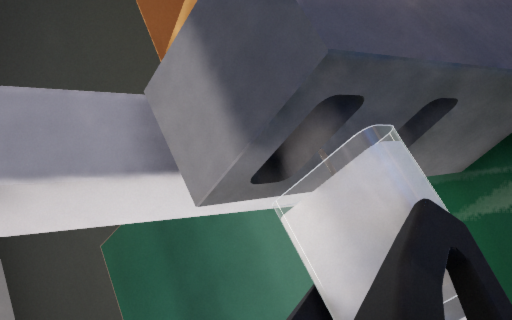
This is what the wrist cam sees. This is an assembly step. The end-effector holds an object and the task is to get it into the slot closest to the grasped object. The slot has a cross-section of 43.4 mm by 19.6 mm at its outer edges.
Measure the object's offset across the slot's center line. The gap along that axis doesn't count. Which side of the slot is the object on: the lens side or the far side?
the lens side
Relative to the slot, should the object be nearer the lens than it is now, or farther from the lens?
Farther
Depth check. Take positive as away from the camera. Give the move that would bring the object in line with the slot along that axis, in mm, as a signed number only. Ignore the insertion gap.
+1
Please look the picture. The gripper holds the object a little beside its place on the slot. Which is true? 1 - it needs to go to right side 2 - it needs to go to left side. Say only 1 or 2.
2
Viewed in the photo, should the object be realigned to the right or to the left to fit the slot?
Left
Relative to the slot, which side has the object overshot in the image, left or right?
Right
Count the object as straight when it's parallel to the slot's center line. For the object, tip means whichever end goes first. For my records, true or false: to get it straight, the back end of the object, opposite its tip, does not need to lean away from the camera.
True
